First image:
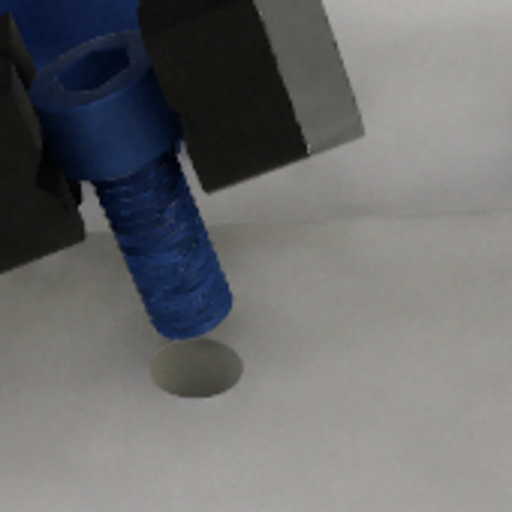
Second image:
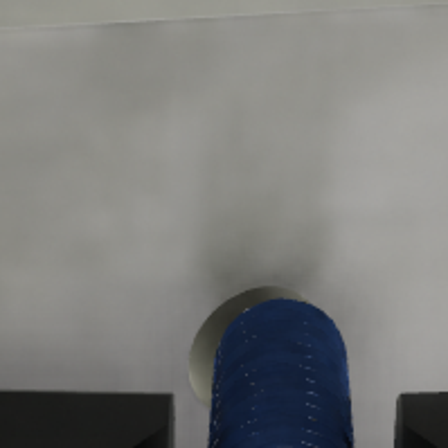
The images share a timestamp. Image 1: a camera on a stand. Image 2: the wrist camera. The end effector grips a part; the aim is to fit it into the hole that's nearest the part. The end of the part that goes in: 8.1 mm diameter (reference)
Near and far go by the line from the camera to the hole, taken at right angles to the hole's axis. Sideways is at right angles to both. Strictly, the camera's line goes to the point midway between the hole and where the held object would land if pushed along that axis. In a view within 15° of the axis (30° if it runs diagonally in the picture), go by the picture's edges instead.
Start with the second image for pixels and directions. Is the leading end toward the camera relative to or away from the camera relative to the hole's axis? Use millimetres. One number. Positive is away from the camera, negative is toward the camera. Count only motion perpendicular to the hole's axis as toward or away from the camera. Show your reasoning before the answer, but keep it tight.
The second image: leading end at (280,358), hole at (256,353)
The first image: leading end at (193,313), hole at (195,366)
Let g be the gap along the axis, d the offset away from the second image's camera, and s the offset to the right in the second image
s ≈ 1.2 mm
In the second image it looks 1.0 mm out along the axis: 0.62 g + 0.78 d - 0.01 s = 1.0
In the first image it looks 5.2 mm out along the axis: 0.76 g - 0.55 d + 0.34 s = 5.2
Solving: g = 4.6 mm, d = -2.4 mm
Answer: -2.4
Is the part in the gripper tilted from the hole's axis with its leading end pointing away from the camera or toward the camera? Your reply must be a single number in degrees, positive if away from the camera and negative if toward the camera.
14
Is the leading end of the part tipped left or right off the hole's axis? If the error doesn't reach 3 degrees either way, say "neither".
Right
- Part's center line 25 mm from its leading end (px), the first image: (102,94)
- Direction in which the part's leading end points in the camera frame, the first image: [0.41, 0.73, 0.54]
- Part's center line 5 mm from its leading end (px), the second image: (281,403)
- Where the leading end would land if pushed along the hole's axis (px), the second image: (258,315)
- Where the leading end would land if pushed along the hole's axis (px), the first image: (193,349)
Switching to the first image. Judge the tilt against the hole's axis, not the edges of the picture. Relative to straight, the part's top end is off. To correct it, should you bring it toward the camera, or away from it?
toward
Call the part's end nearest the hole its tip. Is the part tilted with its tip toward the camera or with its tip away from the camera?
It's tilted 5° with its tip toward the camera.
